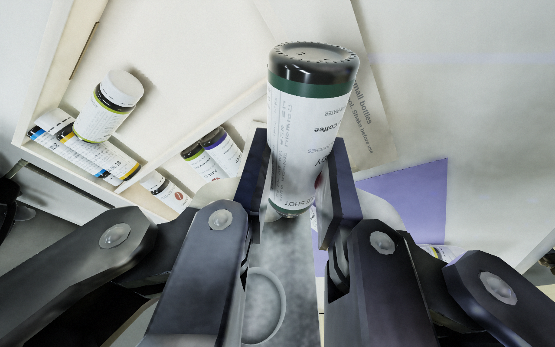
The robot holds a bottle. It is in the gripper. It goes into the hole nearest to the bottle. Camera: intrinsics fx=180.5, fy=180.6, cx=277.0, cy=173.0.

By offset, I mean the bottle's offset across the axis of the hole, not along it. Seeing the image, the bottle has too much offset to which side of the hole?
The right

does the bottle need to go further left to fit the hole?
yes

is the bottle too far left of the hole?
no

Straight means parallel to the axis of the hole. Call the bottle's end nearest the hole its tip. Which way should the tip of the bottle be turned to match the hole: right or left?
Left

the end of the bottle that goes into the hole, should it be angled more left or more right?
left

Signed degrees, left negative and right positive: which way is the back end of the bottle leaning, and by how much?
-7°
